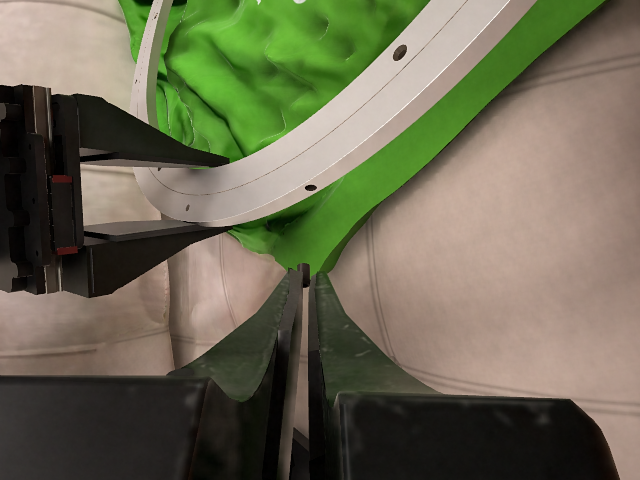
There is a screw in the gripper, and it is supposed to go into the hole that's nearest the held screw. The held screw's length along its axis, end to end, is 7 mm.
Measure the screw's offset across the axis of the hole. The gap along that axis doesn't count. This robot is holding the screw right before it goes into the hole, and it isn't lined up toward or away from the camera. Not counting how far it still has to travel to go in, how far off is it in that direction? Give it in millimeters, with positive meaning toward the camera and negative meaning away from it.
+5 mm
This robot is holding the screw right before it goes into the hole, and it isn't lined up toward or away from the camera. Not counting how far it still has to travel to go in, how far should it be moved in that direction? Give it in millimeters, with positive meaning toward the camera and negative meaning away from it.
-5 mm
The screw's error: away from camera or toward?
Toward the camera.
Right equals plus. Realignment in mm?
3 mm
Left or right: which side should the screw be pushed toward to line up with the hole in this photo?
right
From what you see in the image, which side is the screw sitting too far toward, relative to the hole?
The left
